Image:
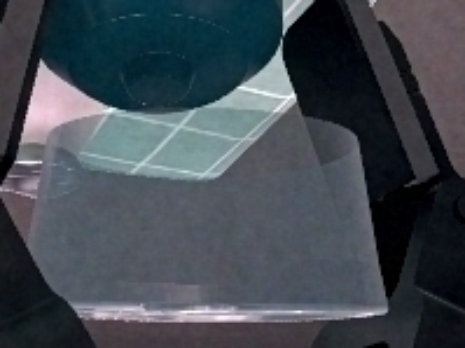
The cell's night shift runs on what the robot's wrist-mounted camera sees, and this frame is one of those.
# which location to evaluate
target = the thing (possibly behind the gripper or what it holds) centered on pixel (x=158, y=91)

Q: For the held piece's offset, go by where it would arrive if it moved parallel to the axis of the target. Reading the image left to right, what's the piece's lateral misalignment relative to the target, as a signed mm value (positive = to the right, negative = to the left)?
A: +6 mm
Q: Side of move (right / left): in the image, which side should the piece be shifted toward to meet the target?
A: Left
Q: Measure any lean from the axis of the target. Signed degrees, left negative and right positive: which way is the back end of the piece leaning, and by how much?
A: -4°
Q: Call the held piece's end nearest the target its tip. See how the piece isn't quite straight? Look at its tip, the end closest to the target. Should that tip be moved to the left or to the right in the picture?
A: Left
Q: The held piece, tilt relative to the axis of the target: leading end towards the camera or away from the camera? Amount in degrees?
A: towards, 15°
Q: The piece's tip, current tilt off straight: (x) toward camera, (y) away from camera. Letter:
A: x
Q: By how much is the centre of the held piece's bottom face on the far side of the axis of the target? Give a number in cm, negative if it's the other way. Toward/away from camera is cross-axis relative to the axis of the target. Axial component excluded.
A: 0.0
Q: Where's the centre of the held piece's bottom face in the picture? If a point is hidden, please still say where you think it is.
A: [202, 148]
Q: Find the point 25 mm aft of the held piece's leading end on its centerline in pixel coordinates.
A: [201, 309]
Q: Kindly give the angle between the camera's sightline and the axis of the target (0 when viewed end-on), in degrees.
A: 58°
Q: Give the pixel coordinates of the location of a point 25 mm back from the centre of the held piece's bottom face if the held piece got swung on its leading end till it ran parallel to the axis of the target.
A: [213, 302]
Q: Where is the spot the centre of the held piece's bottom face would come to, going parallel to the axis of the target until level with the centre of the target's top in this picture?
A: [198, 89]
